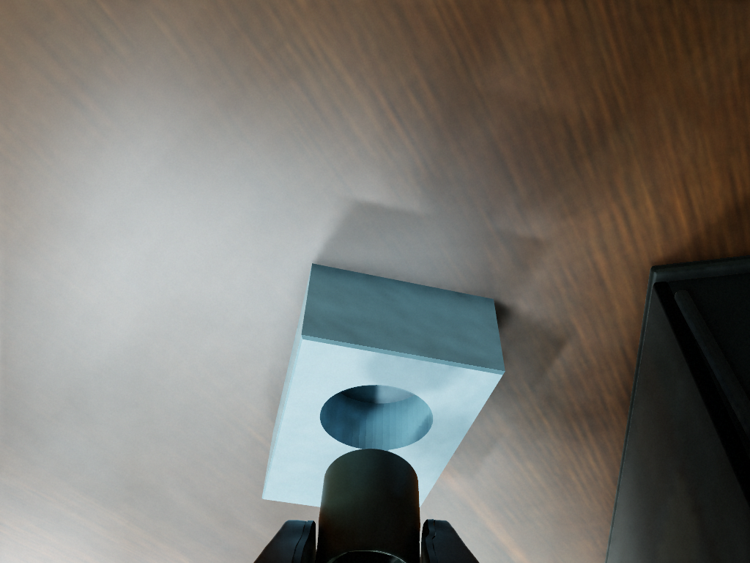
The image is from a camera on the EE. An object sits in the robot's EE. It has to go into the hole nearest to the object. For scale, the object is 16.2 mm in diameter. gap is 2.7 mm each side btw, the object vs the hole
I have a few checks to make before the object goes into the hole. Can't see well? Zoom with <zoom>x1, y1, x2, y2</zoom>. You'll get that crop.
<zoom>230, 273, 520, 563</zoom>
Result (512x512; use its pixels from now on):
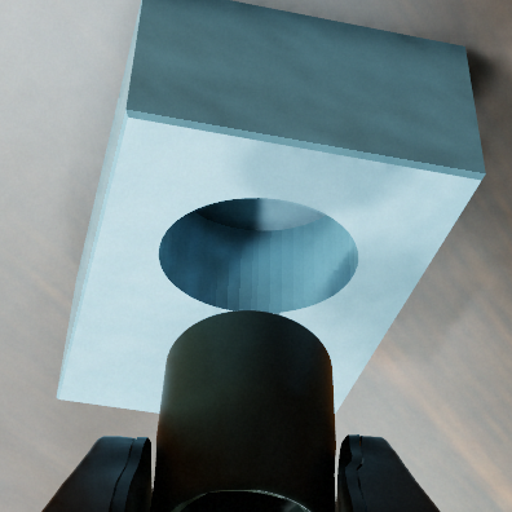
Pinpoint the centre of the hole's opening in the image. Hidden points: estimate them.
(258, 259)
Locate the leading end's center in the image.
(249, 368)
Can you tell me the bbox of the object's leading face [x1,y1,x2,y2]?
[166, 306, 332, 427]
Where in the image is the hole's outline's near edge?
(260, 197)
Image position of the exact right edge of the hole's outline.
(358, 262)
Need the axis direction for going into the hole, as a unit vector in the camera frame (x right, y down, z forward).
[0.03, -0.69, 0.73]
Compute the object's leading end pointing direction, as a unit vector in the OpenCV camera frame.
[0.02, -0.47, 0.88]
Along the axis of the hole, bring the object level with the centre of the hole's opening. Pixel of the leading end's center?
(253, 246)
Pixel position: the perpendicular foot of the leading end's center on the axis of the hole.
(254, 381)
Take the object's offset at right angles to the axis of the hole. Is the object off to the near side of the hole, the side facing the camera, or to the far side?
near
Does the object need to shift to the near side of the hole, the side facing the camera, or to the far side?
far
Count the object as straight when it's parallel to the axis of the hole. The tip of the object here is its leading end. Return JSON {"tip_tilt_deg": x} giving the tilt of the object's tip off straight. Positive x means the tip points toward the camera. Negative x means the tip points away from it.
{"tip_tilt_deg": -15}
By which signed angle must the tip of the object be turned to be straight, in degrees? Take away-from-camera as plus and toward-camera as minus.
-15°
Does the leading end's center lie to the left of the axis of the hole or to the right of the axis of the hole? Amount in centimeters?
left, 0.06 cm
